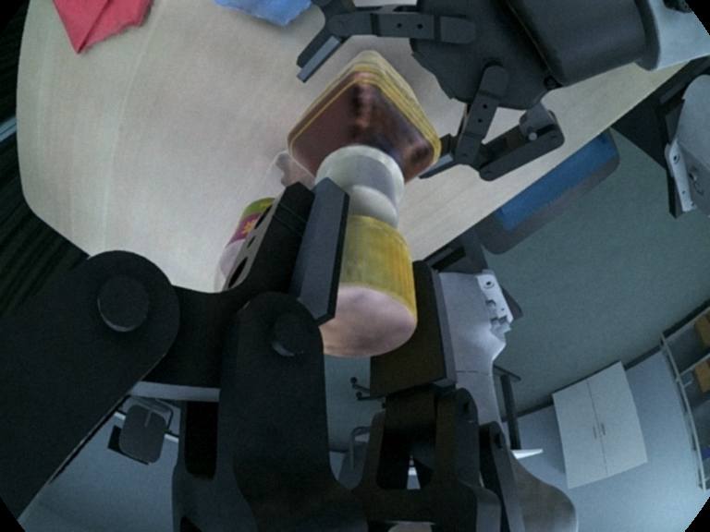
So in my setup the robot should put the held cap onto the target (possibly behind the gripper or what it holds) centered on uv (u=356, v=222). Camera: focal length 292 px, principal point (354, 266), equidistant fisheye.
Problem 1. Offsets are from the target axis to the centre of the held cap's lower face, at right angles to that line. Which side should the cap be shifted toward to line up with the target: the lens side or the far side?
the lens side
